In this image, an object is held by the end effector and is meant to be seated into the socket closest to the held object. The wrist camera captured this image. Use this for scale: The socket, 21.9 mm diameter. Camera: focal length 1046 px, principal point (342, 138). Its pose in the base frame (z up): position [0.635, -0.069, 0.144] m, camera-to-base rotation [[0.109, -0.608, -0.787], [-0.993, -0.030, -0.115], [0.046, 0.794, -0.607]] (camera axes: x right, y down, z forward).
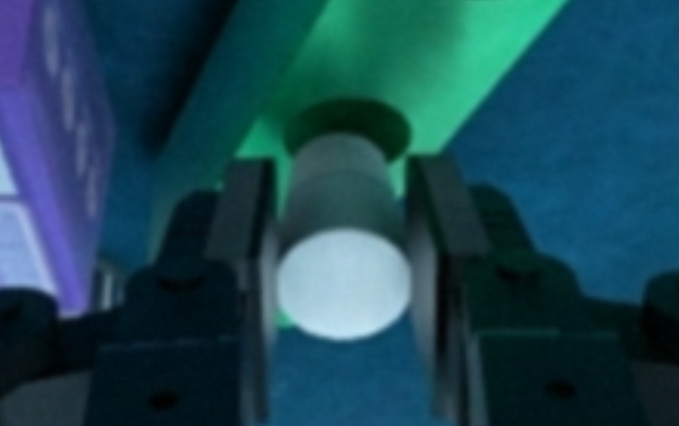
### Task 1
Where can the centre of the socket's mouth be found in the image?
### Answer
(347, 138)
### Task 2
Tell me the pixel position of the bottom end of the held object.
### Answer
(339, 174)
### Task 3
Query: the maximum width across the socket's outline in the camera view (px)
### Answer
130
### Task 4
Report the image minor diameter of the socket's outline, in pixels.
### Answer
79
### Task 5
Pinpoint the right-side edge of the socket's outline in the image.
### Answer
(412, 135)
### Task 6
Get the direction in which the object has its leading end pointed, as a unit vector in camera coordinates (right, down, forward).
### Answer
[-0.02, -0.51, 0.86]
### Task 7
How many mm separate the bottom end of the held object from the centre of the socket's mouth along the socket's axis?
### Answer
5 mm
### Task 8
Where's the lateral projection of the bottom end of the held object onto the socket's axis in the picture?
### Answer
(349, 162)
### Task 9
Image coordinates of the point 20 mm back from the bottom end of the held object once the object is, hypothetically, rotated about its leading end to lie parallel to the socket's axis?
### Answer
(344, 278)
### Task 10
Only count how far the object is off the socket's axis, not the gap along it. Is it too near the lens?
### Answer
No
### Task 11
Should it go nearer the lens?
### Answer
Yes
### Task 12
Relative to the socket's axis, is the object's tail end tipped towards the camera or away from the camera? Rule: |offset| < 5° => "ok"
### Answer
Towards
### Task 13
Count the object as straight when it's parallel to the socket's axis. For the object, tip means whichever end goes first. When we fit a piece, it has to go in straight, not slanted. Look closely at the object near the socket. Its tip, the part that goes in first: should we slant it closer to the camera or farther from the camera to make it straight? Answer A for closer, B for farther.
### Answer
A
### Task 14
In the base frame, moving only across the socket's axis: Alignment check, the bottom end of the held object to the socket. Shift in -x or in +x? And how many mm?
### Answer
4 mm +x
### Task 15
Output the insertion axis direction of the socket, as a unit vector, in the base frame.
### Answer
[0.00, 0.00, -1.00]
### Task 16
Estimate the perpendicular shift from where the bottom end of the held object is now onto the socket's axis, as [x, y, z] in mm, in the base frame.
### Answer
[3.6, -1.3, 0.0]
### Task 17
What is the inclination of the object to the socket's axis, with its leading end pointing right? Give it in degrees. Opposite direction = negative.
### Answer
0
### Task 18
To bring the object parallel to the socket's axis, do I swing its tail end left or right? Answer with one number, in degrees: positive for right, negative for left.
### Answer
0
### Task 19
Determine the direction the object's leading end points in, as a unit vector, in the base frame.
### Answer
[-0.37, -0.06, -0.93]
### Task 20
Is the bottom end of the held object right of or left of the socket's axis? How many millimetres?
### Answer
2 mm left
